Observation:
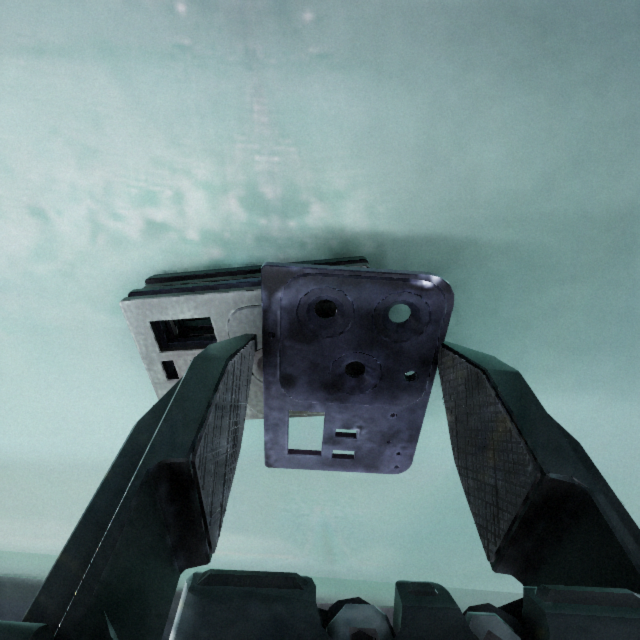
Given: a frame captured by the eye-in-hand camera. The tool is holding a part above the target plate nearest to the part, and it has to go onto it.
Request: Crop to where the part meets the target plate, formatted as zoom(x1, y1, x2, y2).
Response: zoom(140, 180, 500, 540)
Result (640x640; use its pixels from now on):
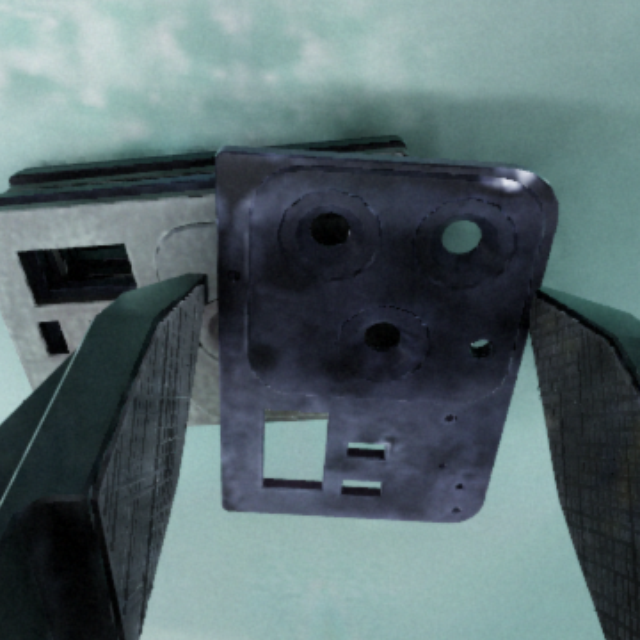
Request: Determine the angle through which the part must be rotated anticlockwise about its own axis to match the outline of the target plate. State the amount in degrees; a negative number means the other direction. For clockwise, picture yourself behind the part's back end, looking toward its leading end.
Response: 10
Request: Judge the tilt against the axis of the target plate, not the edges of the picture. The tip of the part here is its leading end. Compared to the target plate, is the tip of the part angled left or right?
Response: Left.
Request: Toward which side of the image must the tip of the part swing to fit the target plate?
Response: Right
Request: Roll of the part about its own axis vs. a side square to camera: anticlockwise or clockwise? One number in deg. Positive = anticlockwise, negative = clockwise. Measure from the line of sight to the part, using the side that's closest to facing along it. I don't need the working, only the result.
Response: -9
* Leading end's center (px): (367, 360)
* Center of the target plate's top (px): (286, 331)
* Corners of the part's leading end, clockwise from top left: (217, 144), (566, 166), (476, 515), (223, 501)
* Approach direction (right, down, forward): [0.05, -0.49, 0.87]
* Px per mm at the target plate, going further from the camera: 4.5
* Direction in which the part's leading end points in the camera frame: [0.02, -0.49, 0.87]
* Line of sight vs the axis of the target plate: 37°
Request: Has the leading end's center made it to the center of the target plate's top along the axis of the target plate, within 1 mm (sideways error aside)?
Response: No
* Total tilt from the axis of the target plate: 2°
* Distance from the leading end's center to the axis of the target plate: 15 mm
